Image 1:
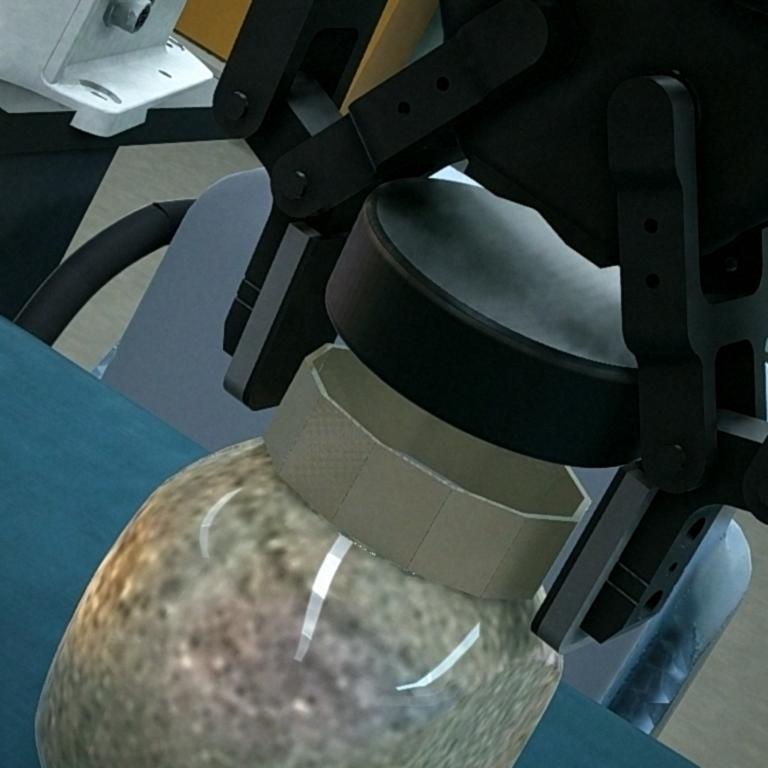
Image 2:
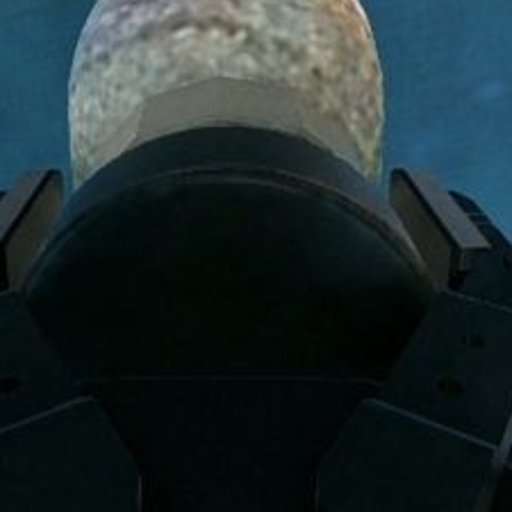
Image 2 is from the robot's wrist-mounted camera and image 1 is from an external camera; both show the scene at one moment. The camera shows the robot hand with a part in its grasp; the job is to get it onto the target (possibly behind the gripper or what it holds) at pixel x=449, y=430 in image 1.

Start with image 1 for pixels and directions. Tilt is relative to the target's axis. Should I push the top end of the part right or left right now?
Right
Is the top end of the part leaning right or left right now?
Left
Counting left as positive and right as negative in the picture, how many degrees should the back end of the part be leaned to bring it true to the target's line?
-3°
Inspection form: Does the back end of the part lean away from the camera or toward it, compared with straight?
The back end leans 8° toward the camera.
